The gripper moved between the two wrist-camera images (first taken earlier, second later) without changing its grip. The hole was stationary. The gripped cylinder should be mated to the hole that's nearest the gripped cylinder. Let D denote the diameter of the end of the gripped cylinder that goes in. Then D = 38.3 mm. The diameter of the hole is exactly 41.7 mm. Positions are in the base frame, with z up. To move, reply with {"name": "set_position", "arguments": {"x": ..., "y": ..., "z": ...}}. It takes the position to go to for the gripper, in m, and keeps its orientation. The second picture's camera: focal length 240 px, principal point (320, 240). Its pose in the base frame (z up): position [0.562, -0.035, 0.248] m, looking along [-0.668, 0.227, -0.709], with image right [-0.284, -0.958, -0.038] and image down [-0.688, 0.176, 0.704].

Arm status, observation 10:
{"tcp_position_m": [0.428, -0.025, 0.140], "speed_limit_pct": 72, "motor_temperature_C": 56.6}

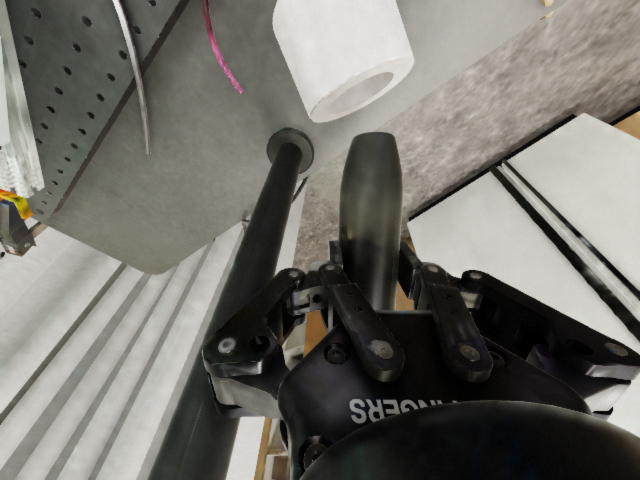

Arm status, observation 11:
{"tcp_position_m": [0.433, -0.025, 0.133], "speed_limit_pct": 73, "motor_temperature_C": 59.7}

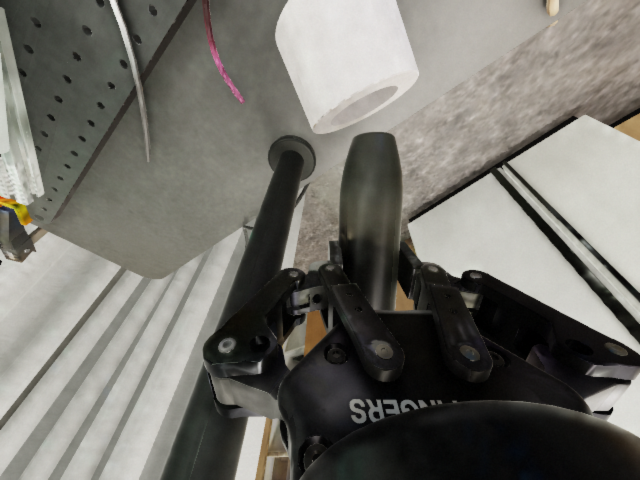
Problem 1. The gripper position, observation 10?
[0.428, -0.025, 0.140]

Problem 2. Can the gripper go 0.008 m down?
{"name": "set_position", "arguments": {"x": 0.433, "y": -0.025, "z": 0.125}}
